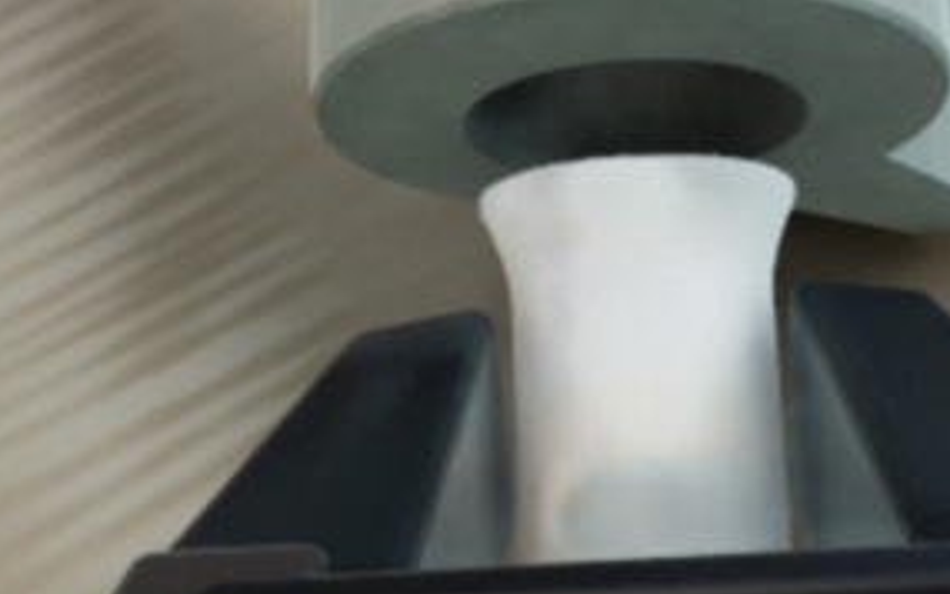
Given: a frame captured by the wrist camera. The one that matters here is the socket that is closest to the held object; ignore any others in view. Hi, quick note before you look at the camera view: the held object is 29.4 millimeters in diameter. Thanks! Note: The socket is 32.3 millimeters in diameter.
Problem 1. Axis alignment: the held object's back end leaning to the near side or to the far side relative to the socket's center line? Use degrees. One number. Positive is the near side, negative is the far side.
-4
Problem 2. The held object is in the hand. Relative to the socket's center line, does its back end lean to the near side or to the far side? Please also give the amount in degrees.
4° to the far side
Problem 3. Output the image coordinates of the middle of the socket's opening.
(636, 128)
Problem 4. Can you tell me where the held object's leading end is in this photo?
(637, 193)
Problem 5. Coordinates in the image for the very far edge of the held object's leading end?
(639, 224)
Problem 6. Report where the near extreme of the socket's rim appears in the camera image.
(633, 59)
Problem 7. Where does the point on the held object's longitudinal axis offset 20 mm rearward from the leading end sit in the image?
(648, 408)
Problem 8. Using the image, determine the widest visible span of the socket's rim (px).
346
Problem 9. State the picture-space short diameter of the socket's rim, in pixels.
119
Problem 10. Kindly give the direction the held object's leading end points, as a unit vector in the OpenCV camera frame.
[-0.05, -0.98, 0.18]
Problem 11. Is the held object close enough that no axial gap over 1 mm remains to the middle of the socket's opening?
No
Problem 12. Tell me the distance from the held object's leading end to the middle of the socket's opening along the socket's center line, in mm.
6
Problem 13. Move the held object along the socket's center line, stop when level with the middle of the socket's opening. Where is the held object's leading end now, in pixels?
(634, 134)
